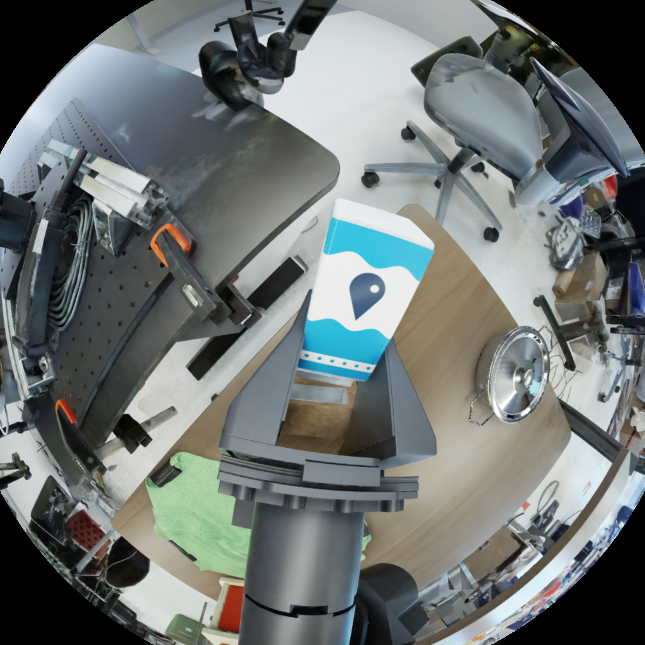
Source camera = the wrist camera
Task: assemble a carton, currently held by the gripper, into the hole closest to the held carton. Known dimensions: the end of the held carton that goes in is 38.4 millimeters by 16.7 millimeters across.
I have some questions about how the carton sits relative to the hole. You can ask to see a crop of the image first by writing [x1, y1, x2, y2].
[250, 170, 600, 520]
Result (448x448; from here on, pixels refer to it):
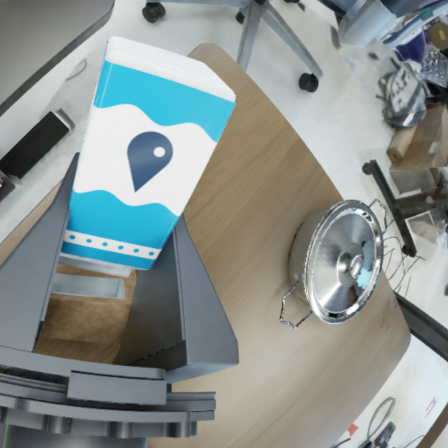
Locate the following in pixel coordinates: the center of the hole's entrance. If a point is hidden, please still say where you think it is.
[85, 285]
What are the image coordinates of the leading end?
[92, 269]
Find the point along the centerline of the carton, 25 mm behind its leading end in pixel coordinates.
[105, 236]
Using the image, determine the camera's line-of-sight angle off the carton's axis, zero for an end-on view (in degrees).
41°
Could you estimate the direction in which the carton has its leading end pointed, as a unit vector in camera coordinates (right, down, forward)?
[-0.23, 0.77, 0.60]
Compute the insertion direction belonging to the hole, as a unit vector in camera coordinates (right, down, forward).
[-0.11, 0.94, 0.34]
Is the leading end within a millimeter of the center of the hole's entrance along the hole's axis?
no
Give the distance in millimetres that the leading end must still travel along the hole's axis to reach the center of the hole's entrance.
14.3 mm
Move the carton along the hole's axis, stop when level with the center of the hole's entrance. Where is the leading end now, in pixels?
[89, 292]
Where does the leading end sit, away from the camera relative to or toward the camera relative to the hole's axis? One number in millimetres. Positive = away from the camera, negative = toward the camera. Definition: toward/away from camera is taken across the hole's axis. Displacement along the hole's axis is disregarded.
-5.6
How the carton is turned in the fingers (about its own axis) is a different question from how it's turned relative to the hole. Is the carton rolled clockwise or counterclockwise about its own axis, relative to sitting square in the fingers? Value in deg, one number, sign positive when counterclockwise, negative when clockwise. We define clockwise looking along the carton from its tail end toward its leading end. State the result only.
-1
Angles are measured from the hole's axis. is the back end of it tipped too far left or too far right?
right
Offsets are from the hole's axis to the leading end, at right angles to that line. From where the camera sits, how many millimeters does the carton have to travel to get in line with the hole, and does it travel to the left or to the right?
2.6 mm, to the left
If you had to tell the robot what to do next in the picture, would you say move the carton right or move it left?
I'd say move it left.
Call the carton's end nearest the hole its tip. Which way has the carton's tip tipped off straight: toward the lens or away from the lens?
Away from the lens, by 17°.
